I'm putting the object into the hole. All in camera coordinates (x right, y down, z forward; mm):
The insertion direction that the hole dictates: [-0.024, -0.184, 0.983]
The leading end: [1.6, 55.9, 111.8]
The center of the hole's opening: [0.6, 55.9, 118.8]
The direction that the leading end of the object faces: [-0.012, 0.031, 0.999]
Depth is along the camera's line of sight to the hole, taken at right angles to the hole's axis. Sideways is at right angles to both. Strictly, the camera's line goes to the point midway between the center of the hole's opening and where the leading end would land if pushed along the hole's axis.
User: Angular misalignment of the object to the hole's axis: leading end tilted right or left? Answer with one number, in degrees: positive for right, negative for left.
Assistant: 0.1
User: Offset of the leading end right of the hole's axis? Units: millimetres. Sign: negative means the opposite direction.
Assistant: 0.9
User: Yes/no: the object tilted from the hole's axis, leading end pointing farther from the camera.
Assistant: Yes
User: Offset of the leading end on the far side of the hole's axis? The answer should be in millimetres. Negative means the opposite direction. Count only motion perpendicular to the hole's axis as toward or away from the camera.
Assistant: -1.3
